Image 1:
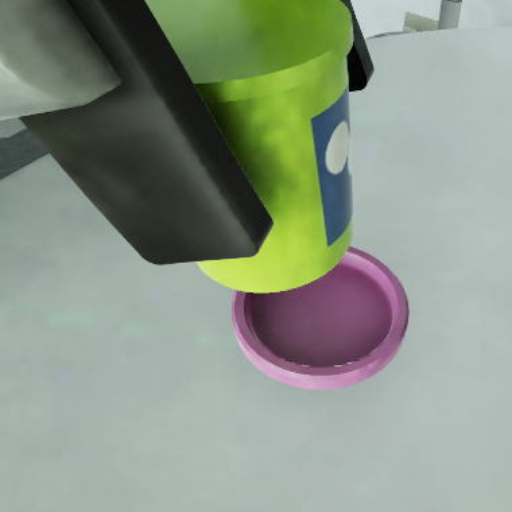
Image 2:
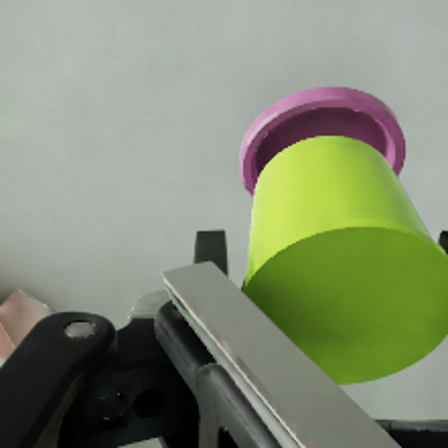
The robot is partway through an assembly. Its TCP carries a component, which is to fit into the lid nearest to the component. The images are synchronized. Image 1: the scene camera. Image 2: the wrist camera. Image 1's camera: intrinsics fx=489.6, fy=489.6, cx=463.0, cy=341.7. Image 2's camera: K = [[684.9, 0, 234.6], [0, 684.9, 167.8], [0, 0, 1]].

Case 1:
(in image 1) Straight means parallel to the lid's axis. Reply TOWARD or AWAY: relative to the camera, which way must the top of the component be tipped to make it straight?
TOWARD
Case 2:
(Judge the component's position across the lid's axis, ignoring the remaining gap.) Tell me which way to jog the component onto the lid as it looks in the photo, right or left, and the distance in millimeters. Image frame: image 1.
Right, 9 millimeters
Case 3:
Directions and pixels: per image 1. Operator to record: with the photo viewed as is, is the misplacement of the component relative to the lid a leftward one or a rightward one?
Leftward
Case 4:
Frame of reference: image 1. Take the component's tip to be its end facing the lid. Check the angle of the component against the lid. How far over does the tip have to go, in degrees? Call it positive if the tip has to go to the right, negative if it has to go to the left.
-6°
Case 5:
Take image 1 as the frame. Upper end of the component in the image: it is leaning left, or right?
left
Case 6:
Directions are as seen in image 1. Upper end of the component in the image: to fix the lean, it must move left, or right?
right
